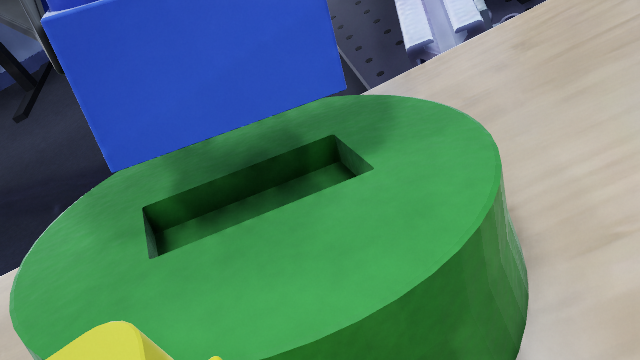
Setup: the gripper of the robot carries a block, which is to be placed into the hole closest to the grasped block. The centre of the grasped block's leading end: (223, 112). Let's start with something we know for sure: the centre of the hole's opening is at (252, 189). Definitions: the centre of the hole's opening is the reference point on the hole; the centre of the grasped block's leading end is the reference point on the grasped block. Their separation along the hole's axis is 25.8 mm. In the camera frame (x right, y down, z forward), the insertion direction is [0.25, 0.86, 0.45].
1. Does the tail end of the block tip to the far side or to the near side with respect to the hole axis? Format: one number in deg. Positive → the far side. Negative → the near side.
-1.1
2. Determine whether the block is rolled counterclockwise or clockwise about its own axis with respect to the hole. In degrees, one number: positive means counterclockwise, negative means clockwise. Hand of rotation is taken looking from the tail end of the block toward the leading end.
-0.3
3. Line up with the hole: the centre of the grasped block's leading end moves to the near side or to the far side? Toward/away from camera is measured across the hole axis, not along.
Far side
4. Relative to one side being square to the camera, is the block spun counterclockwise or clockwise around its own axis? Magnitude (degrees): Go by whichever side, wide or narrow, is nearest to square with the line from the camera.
4.6° counterclockwise
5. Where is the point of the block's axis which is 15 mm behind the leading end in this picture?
(205, 61)
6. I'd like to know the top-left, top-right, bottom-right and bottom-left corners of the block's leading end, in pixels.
(110, 134), (310, 64), (348, 89), (111, 174)
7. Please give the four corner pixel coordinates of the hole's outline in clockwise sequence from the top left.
(141, 207), (333, 133), (375, 168), (148, 260)
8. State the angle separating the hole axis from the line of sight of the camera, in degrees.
64.7
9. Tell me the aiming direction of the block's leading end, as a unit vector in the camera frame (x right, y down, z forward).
[0.24, 0.85, 0.46]
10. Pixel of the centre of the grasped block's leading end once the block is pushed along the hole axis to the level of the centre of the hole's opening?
(251, 192)
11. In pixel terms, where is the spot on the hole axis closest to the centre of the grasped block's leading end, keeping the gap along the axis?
(224, 110)
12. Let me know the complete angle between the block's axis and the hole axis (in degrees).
1.3
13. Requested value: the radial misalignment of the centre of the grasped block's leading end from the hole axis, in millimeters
2
